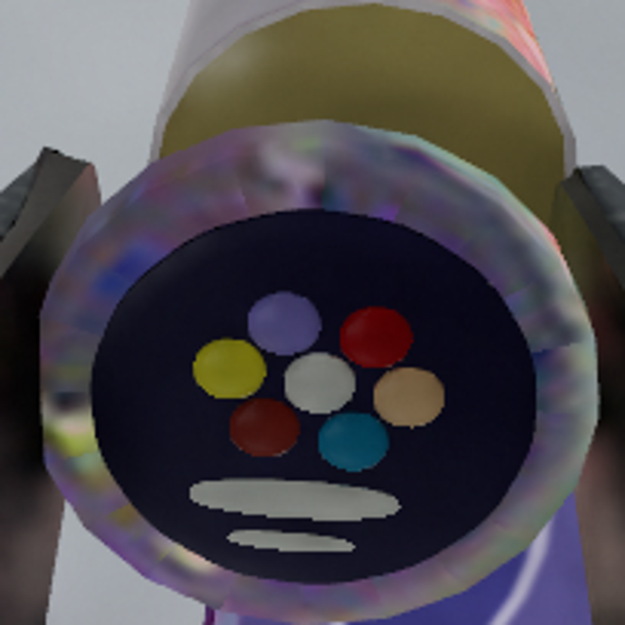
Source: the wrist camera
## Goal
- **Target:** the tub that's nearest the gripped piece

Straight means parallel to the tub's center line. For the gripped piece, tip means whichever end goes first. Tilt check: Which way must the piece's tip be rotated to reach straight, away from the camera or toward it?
The tip must be rotated 4° toward the camera.
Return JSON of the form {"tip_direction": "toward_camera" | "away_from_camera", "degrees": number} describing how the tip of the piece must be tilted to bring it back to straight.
{"tip_direction": "toward_camera", "degrees": 4}
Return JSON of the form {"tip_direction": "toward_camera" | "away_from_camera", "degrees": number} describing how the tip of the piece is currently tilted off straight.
{"tip_direction": "away_from_camera", "degrees": 4}
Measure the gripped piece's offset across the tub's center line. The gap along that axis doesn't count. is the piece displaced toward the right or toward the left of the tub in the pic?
toward the left
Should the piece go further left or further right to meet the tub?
right
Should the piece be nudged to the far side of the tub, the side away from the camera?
No
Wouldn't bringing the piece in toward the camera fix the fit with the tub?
Yes
